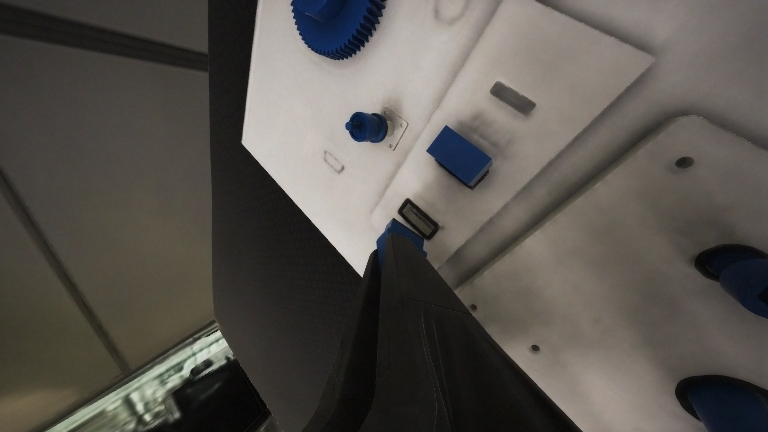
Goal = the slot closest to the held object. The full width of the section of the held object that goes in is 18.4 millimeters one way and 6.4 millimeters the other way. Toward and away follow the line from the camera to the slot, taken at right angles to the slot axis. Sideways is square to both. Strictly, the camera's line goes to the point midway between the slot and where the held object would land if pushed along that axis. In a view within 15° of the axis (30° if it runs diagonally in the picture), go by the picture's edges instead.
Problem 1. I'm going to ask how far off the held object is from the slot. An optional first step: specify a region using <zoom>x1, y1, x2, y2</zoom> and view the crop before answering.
<zoom>340, 190, 440, 290</zoom>
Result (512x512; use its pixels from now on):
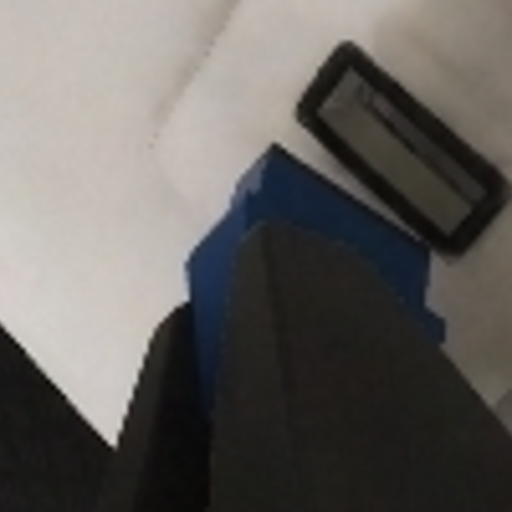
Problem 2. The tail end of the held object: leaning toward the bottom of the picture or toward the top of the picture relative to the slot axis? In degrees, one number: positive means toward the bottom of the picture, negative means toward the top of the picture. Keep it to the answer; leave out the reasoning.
+26
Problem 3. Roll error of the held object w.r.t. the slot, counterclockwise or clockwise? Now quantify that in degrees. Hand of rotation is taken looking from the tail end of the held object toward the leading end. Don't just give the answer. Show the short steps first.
Across its leading end, its midline runs from [254, 162] to [411, 267]
Matched to the slot, that would run from [249, 169] to [417, 261]
So it's rolled about 6° clockwise
Final answer: 6 degrees clockwise
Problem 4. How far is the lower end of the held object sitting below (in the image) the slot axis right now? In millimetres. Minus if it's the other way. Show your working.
Leading end at [334, 215], slot at [397, 152]
Gap along the axis ≈ 15.6 mm
Pushed straight in, it lands at [405, 168]
Its miss has a component of 18.4 px toward the bottom of the picture
Scale that way ≈ 9.58 px/mm
Offset = 18.4 / 9.58 = 1.9 mm
Final answer: +1.9
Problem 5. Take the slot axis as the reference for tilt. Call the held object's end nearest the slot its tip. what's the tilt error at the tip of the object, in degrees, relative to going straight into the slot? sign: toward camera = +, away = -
-5°
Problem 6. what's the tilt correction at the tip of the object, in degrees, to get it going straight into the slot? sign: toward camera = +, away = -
+5°
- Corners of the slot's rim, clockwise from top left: [348, 65], [488, 191], [445, 239], [312, 115]
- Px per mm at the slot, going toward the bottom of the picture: 9.6
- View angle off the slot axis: 31 degrees
